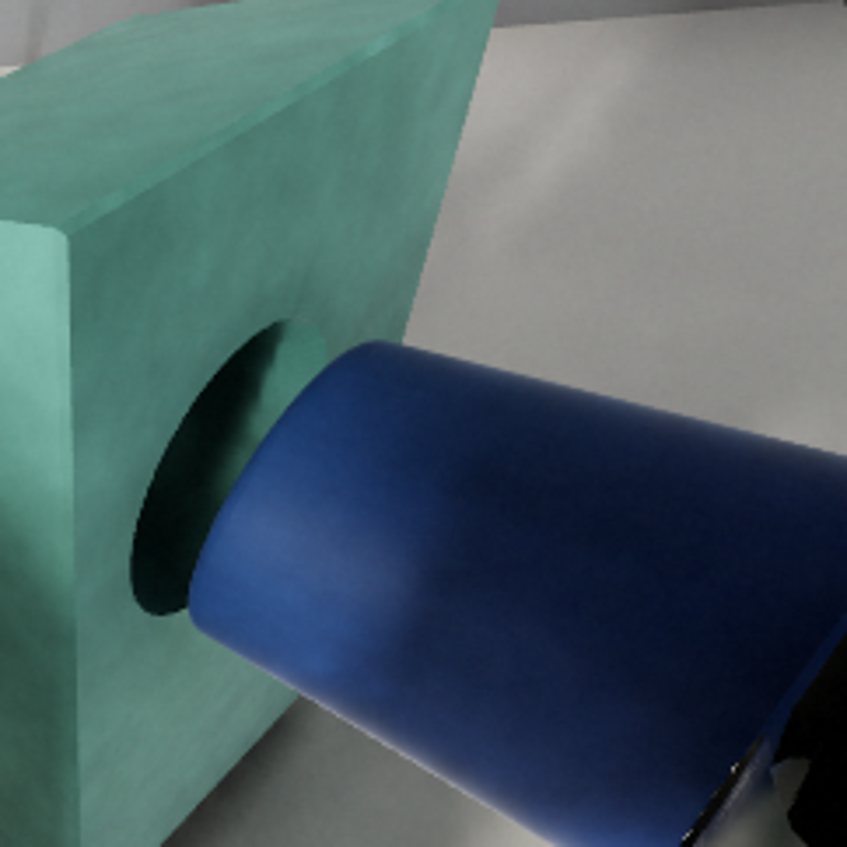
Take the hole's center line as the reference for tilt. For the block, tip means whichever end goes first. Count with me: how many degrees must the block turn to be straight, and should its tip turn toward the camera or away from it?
3.7 degrees, away from the camera.
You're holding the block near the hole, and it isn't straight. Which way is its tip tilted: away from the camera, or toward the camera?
toward
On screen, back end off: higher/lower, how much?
Lower, 2.8°
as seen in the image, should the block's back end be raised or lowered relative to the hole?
it should be raised.
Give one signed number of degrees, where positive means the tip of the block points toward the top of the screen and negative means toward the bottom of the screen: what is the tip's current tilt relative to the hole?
2.8
